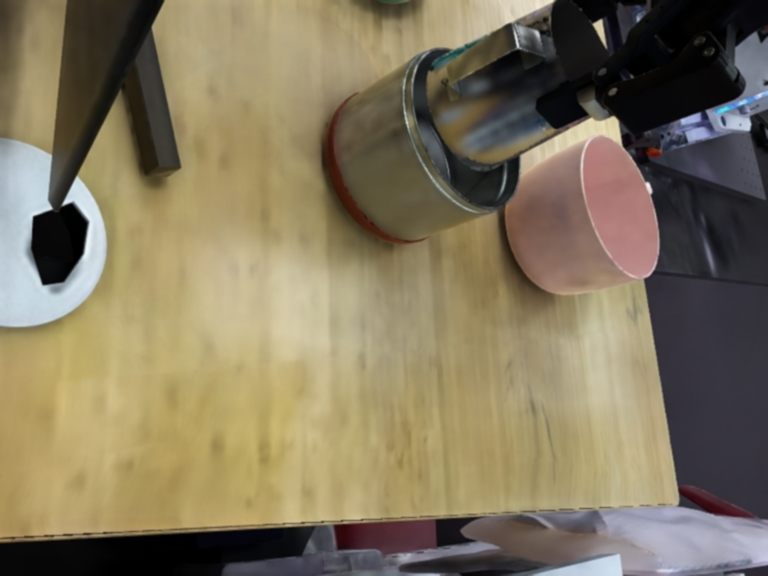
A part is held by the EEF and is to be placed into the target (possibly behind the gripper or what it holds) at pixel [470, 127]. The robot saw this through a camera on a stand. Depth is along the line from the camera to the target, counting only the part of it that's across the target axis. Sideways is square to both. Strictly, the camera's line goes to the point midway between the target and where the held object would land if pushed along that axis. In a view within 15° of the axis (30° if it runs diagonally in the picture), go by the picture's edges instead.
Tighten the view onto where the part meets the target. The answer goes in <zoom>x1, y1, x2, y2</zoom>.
<zoom>350, 0, 670, 320</zoom>
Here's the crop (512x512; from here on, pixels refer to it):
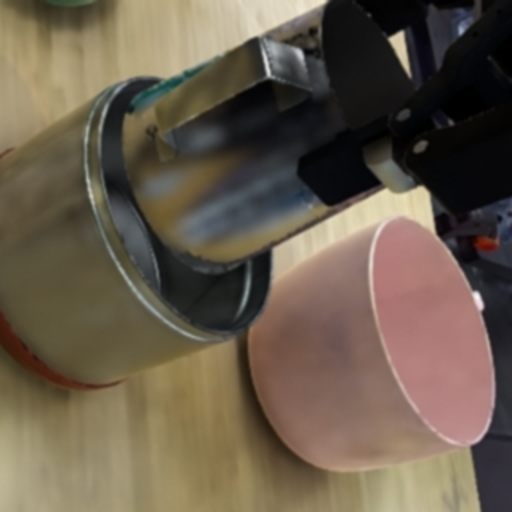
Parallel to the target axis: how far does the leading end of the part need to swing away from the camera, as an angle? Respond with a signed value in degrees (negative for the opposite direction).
0.6
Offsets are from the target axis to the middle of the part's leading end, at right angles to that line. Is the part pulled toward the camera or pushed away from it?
pulled
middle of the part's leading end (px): [186, 181]
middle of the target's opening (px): [192, 204]
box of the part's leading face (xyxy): [121, 89, 245, 275]
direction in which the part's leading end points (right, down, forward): [-0.71, 0.24, 0.66]
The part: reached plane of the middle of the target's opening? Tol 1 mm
no
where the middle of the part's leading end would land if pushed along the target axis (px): [175, 187]
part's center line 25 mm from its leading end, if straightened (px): [236, 156]
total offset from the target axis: 11.0 mm
